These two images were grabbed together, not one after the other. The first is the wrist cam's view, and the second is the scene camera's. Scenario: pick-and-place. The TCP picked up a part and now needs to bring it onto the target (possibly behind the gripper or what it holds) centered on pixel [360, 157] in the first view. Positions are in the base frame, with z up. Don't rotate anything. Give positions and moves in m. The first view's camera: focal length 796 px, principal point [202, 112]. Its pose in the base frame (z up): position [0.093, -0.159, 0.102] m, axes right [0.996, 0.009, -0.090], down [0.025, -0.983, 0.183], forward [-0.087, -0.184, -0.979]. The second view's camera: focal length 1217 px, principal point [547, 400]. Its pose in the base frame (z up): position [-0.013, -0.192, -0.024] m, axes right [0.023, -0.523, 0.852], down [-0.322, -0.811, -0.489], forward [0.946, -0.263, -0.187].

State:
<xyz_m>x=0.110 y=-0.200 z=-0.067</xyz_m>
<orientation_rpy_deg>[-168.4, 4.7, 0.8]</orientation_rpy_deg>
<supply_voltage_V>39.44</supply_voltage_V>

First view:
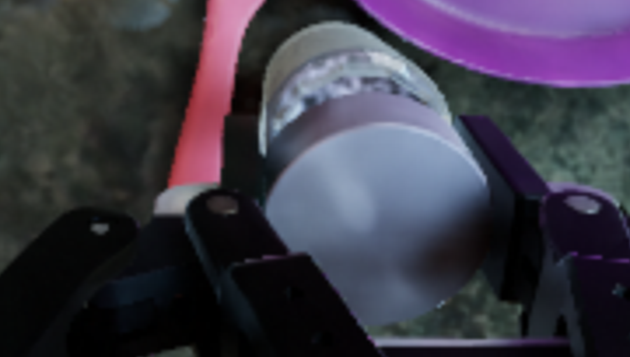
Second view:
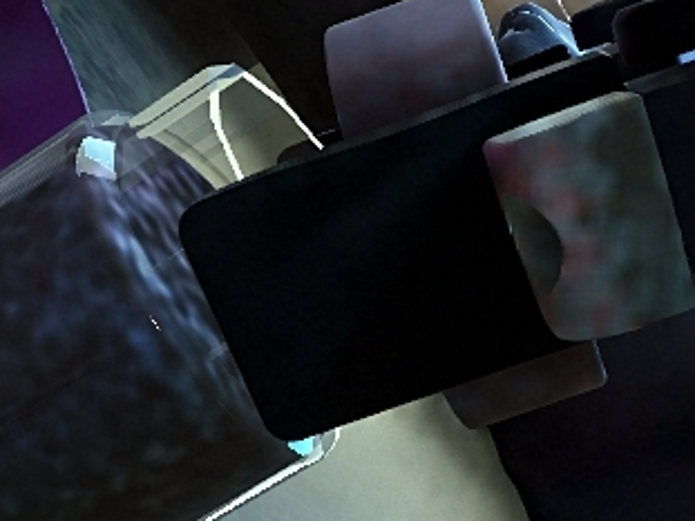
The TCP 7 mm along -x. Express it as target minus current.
x=-0.007 y=0.000 z=0.000
